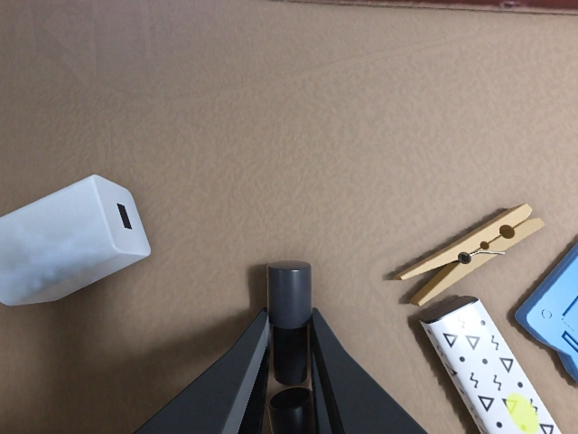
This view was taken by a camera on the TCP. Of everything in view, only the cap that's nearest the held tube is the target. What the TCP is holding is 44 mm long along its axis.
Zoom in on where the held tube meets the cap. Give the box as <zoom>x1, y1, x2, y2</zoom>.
<zoom>220, 210, 420, 410</zoom>
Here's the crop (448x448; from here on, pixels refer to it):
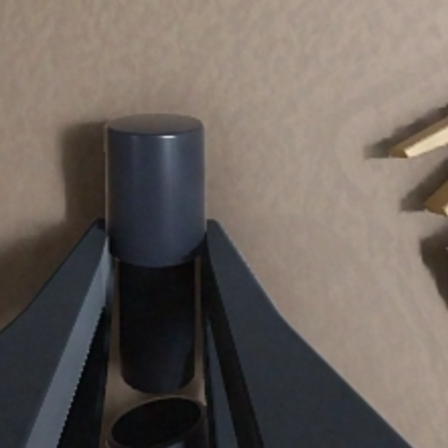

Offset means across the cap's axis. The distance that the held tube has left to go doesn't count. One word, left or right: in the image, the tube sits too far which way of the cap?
right

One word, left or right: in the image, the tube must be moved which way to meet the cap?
left

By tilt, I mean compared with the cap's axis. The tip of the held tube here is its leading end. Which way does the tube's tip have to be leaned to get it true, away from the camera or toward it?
Toward

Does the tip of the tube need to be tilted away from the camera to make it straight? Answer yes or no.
no

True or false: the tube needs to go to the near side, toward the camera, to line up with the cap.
True

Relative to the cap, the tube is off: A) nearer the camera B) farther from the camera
B

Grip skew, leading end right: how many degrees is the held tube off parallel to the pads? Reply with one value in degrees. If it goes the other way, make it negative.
1

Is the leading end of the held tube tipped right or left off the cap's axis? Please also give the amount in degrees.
left, 9°

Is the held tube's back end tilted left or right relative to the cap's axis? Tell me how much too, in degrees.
right, 9°

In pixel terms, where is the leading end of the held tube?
(157, 367)

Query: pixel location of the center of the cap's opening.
(156, 420)

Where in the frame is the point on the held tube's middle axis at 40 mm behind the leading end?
(155, 143)

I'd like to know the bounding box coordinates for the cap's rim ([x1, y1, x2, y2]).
[111, 398, 201, 446]

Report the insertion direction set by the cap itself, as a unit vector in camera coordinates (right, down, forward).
[0.20, 0.95, -0.23]

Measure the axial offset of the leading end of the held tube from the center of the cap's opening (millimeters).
7 mm

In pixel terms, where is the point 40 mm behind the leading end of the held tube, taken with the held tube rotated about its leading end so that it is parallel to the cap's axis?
(116, 140)

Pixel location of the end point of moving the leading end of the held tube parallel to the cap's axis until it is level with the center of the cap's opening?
(165, 410)
